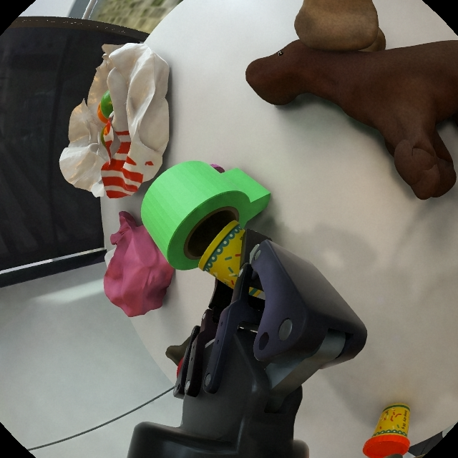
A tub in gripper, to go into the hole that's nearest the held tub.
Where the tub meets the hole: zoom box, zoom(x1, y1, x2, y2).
zoom(130, 160, 250, 280)
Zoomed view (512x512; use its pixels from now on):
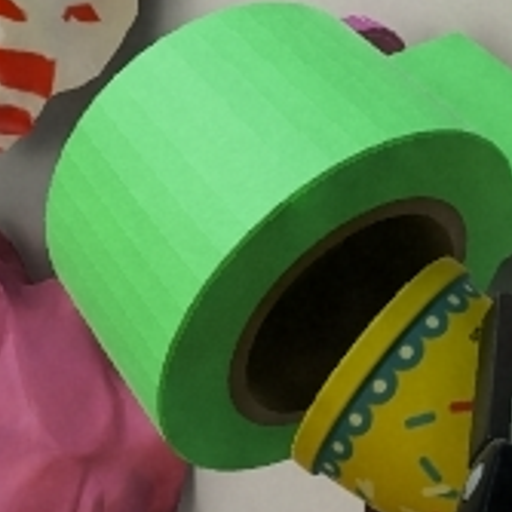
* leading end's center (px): (372, 359)
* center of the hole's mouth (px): (354, 319)
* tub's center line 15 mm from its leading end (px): (438, 410)
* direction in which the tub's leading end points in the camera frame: [-0.79, -0.60, 0.17]
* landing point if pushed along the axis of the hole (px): (344, 328)
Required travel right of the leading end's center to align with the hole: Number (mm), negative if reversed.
+3
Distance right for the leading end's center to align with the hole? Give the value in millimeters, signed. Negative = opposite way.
+3
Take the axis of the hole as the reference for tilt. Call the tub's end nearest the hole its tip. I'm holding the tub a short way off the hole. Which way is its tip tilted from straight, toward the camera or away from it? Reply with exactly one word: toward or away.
toward
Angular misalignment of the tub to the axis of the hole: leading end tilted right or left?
left
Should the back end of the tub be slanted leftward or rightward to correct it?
It should be slanted leftward.
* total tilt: 18°
